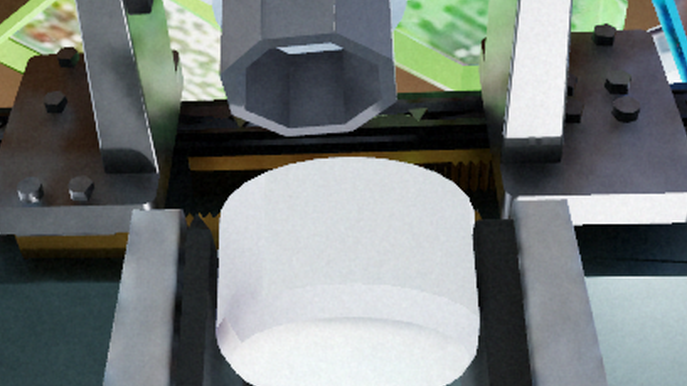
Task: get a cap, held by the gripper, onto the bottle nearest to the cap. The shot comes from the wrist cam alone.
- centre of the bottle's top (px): (308, 88)
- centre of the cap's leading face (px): (345, 223)
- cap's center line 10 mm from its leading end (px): (348, 330)
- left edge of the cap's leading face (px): (220, 225)
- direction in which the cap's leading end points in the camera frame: [0.04, -0.87, 0.50]
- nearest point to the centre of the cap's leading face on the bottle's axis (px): (309, 222)
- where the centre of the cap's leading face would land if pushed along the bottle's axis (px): (342, 89)
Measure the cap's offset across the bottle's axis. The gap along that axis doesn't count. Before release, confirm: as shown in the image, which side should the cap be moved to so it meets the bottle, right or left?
Left
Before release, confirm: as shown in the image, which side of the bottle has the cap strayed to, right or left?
Right
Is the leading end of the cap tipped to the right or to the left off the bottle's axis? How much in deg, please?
0°
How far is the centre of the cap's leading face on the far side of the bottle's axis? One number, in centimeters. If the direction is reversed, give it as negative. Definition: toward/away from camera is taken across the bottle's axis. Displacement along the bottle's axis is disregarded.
+0.03
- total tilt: 1°
